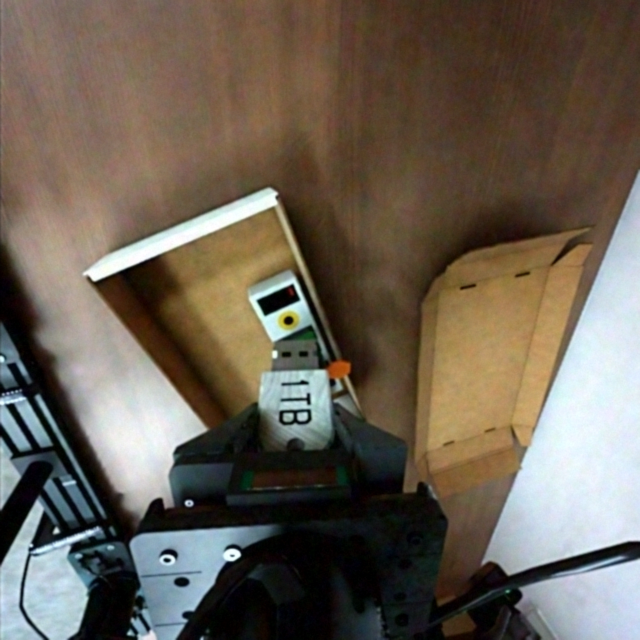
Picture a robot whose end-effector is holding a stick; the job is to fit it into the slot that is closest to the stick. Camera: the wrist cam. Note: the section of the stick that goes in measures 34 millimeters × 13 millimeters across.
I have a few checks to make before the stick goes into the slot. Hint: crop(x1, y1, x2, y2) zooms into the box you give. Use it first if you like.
crop(150, 210, 420, 480)
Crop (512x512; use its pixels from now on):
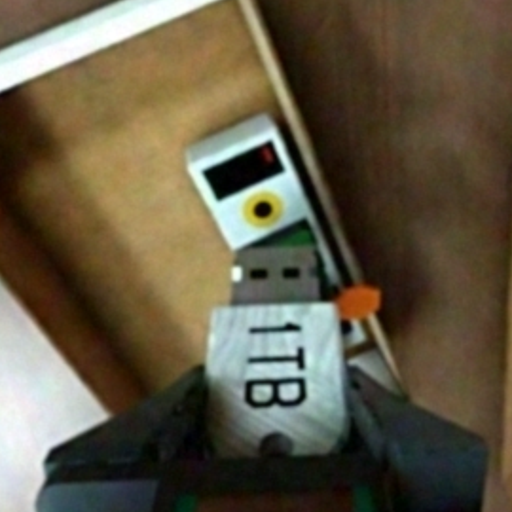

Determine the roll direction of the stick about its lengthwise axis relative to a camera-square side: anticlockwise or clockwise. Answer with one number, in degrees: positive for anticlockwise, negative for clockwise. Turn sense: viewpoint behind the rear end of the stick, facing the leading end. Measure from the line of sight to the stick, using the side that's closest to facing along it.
+1
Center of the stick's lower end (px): (275, 256)
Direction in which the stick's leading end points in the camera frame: [-0.07, -0.59, 0.80]

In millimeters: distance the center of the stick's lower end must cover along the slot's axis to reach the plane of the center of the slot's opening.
Unclear at this size: about 75 to 111 mm. A closer look would settle it.
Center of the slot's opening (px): (244, 171)
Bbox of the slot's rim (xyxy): [205, 143, 281, 198]

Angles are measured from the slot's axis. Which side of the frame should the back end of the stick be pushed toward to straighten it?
Right

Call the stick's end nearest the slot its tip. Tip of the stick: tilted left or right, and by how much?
Right by 13°
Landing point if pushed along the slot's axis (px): (243, 171)

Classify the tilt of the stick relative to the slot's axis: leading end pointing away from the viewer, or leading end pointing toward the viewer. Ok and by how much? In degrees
6° toward

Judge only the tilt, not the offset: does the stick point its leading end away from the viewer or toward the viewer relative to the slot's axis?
Toward

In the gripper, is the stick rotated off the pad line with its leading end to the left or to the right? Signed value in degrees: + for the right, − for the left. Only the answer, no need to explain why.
0
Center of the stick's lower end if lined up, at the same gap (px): (275, 255)

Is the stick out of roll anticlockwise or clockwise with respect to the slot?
Clockwise

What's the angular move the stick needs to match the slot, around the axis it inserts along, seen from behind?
20 degrees counterclockwise
